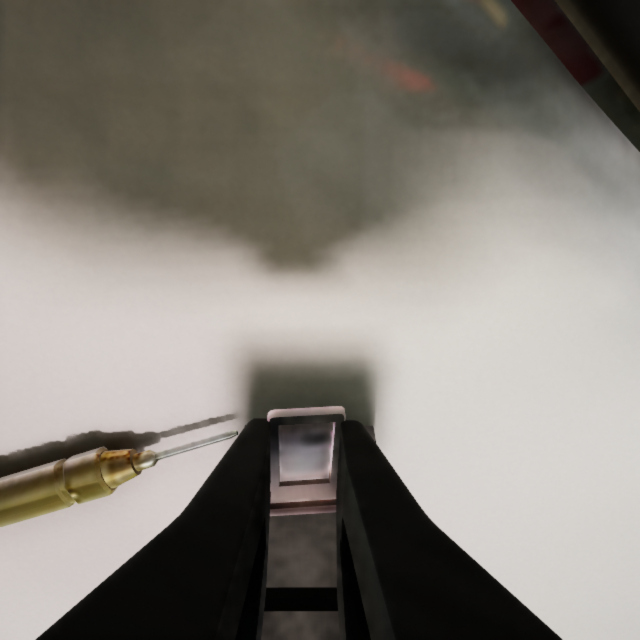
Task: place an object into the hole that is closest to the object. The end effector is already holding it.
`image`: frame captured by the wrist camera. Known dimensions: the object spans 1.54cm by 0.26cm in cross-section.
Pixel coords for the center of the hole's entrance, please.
[313, 599]
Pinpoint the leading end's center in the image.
[303, 509]
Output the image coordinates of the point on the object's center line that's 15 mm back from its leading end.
[300, 441]
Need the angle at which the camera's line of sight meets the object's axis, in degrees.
42
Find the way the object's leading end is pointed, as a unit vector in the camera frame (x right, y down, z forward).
[0.02, 0.83, 0.55]
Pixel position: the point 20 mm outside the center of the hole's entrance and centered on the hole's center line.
[317, 517]
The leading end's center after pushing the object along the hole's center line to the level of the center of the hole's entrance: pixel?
[300, 585]
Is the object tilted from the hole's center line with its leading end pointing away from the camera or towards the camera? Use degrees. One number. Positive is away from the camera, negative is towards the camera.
+2
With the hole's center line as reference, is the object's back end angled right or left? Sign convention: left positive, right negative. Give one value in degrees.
+3
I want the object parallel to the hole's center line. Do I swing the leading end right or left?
left
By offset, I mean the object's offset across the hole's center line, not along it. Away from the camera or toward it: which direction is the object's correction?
Toward the camera.
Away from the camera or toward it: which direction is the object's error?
Away from the camera.
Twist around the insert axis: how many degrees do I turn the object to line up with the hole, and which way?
2°, clockwise
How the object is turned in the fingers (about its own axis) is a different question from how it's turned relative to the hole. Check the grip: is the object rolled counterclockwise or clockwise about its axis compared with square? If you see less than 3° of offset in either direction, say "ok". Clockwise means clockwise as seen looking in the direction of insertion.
counterclockwise
